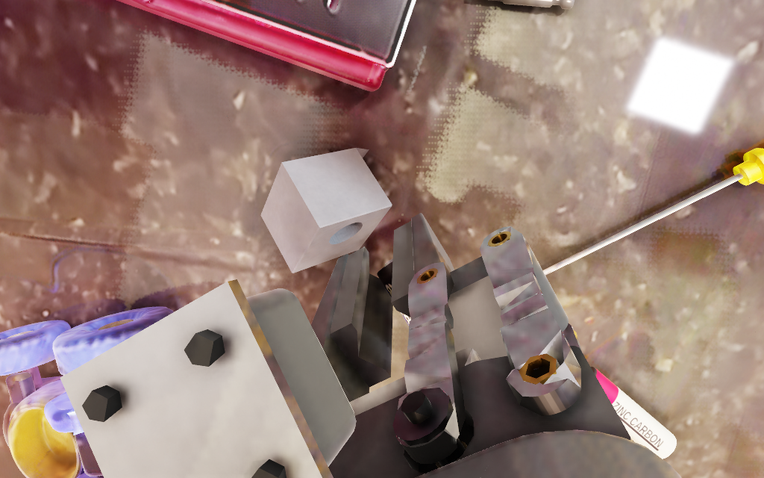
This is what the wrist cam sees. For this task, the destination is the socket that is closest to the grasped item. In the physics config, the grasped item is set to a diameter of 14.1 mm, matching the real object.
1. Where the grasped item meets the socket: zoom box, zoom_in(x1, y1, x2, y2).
zoom_in(310, 180, 430, 300)
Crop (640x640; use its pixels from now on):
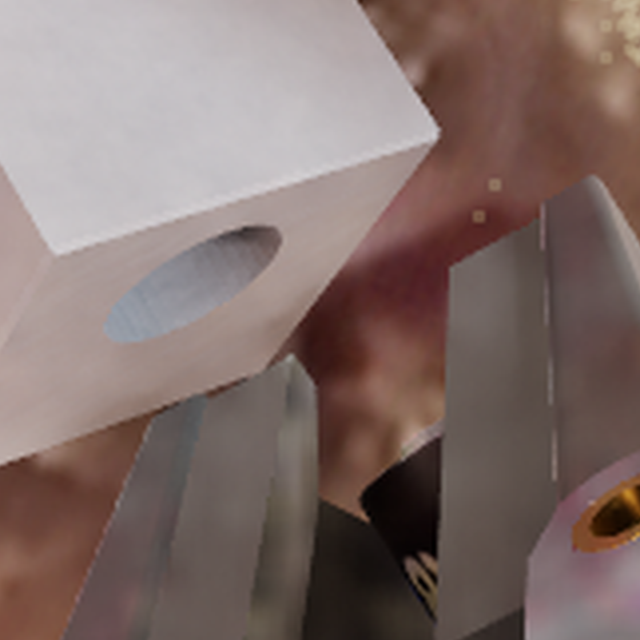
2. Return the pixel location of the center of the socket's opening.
[194, 284]
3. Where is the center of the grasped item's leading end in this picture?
[427, 430]
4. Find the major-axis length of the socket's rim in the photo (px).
203 px
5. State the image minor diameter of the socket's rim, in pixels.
66 px
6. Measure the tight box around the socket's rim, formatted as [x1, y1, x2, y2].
[104, 224, 281, 342]
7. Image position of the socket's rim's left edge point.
[106, 337]
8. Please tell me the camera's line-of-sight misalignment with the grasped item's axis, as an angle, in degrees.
84°
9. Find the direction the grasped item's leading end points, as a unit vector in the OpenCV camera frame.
[-0.53, -0.83, 0.15]
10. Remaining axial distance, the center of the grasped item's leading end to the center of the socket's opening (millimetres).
18 mm
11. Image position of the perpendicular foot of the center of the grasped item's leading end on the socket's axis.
[316, 489]
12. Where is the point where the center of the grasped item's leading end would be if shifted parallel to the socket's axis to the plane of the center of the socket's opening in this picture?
[304, 230]
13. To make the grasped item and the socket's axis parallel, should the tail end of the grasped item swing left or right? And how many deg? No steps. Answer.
Left, 1°
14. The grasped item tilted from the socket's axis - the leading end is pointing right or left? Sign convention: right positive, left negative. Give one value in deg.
-1
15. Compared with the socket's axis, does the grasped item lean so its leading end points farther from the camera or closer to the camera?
Closer
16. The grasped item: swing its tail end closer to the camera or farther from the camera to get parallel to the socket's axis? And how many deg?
Closer, 7°
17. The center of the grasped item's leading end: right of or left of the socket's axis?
Right
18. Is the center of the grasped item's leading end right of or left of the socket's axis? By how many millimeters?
Right, 9 mm
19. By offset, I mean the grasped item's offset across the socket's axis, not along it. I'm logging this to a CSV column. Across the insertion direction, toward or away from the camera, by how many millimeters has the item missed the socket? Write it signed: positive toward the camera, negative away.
-2
